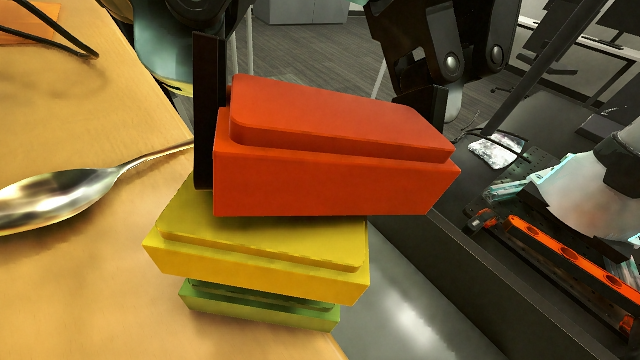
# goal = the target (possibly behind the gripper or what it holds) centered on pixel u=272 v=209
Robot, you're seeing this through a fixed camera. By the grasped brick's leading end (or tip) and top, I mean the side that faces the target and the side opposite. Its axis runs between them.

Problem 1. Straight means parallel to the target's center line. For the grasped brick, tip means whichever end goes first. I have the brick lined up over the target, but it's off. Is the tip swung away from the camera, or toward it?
Toward the camera.

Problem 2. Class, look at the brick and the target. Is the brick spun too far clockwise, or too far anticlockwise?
anticlockwise

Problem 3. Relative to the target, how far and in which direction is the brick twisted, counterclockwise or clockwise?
It's twisted 19° counterclockwise.

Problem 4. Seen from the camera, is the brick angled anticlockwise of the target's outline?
Yes

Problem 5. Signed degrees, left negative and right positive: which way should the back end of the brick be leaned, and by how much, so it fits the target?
-6°

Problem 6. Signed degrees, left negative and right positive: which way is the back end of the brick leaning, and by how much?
+6°

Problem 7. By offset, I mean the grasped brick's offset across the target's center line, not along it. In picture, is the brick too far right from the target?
Yes

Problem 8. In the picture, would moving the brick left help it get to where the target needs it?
Yes

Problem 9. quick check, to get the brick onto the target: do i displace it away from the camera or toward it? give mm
toward the camera, 11 mm

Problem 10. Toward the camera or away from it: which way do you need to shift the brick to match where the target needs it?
Toward
